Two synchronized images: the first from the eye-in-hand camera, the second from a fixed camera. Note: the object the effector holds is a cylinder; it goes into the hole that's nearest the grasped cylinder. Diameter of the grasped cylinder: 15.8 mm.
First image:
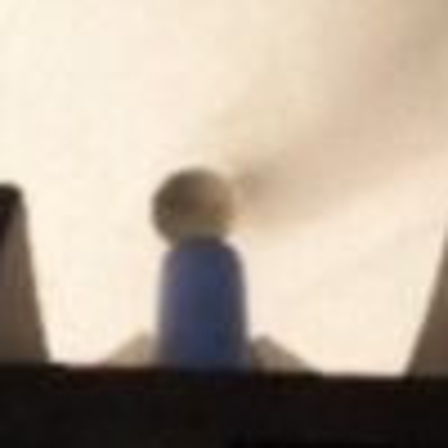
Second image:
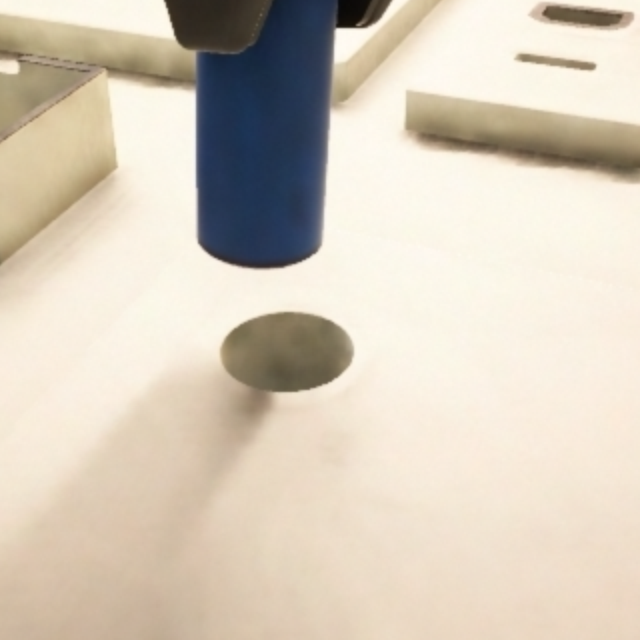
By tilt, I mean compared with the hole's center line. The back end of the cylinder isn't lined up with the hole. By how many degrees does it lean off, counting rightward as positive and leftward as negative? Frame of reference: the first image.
-4.4°

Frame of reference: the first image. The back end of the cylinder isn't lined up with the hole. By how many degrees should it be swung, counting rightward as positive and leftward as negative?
+4.4°

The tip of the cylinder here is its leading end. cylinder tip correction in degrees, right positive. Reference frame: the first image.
-4.4

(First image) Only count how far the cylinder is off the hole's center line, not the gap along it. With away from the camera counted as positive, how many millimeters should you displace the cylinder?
-5 mm

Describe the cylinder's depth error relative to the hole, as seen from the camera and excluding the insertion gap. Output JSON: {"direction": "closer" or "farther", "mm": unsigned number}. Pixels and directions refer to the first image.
{"direction": "farther", "mm": 5}

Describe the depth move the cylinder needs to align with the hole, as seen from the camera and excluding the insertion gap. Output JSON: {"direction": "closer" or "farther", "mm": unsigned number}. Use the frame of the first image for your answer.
{"direction": "closer", "mm": 5}
